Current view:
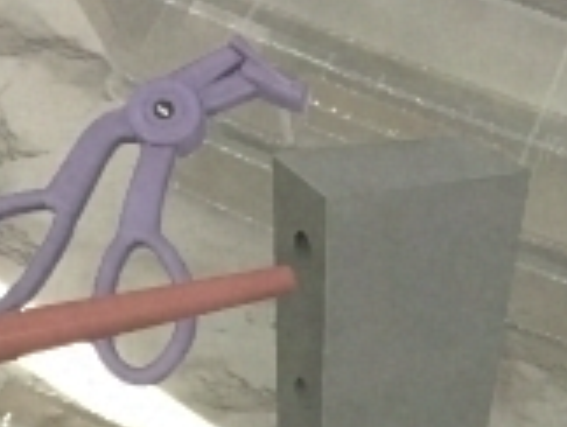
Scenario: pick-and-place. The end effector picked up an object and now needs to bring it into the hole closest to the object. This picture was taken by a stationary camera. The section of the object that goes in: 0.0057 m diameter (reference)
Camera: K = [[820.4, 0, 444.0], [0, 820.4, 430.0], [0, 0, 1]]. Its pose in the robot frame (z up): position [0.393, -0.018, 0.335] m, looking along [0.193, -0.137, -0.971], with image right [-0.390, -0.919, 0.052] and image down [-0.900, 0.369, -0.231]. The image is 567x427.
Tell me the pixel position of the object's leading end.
(292, 278)
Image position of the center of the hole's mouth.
(303, 250)
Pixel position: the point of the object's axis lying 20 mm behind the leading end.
(168, 303)
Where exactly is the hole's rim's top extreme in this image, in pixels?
(299, 230)
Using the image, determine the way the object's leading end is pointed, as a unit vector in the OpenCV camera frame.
[0.83, -0.28, 0.49]
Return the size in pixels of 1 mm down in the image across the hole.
6.1
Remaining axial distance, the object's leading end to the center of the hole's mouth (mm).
5 mm
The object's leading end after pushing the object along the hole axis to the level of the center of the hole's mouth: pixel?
(321, 273)
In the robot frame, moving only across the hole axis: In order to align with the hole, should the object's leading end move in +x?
yes
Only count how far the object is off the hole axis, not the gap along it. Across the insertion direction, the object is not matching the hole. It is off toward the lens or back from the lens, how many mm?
Toward the lens, 6 mm.
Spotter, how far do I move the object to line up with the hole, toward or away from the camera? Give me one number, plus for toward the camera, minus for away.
-6 mm
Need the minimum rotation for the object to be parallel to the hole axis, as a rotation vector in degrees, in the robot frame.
[0, 0, -1]
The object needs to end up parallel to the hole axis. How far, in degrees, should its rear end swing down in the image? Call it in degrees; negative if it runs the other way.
-1.3
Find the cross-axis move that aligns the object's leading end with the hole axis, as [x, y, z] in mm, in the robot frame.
[6.3, 1.2, -3.0]
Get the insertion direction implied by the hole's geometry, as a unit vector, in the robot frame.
[0.00, -0.93, -0.38]
